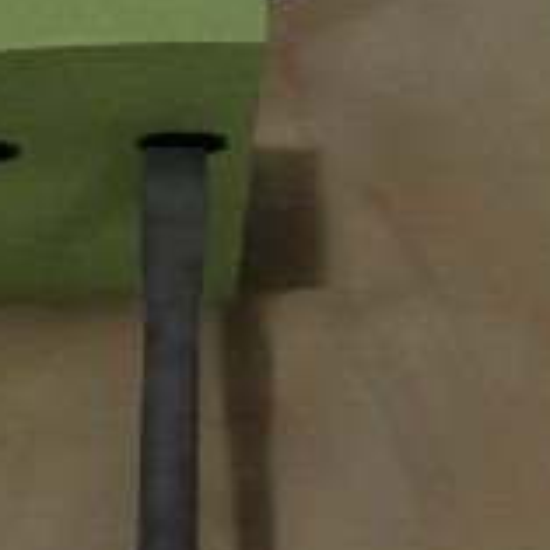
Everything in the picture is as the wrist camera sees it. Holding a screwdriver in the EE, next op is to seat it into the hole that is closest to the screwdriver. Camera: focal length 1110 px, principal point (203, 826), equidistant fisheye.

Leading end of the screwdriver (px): (175, 149)
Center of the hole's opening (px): (183, 143)
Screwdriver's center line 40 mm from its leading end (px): (174, 420)
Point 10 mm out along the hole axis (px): (183, 210)
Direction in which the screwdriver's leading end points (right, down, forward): [-0.01, -0.99, 0.14]
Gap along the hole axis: 2.3 mm
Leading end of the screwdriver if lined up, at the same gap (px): (183, 158)
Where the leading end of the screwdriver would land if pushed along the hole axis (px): (175, 134)
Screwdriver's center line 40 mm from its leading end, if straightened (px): (179, 449)

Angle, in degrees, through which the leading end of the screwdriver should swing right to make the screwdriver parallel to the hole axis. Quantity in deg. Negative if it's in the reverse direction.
-0.6

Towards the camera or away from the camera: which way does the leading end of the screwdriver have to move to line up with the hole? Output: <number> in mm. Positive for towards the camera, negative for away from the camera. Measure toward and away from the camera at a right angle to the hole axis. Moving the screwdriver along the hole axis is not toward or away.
-2.3

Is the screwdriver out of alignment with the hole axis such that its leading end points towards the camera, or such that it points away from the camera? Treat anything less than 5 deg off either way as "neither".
Away

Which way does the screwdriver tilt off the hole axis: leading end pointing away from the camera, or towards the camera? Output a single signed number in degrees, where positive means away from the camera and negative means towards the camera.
12.5
